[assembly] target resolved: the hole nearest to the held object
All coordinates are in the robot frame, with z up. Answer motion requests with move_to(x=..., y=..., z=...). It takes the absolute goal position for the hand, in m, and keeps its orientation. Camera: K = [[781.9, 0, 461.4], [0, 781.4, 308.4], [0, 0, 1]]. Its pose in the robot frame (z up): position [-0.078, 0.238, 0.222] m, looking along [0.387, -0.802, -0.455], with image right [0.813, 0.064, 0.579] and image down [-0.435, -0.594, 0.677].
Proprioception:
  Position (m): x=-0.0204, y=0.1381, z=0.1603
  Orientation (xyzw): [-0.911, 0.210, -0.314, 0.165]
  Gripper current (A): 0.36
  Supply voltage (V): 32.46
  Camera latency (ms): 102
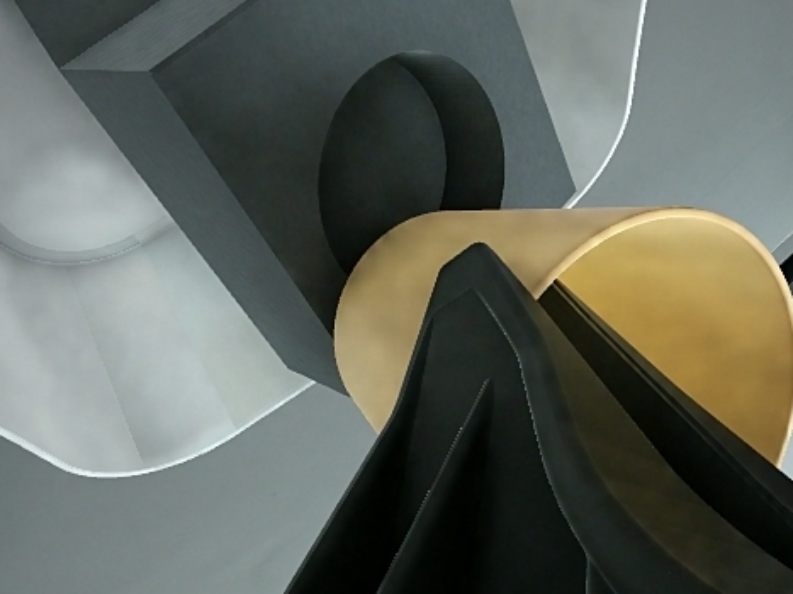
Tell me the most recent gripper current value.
0.36 A
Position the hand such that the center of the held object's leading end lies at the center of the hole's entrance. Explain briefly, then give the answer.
Now at x=-0.0204, y=0.1381, z=0.1603
Move by x=0.0135, y=0.0185, z=-0.0287
x: -0.0204 + 0.0135 = -0.0069
y: 0.1381 + 0.0185 = 0.1566
z: 0.1603 - 0.0287 = 0.1316
So: move_to(x=-0.0069, y=0.1566, z=0.1316)
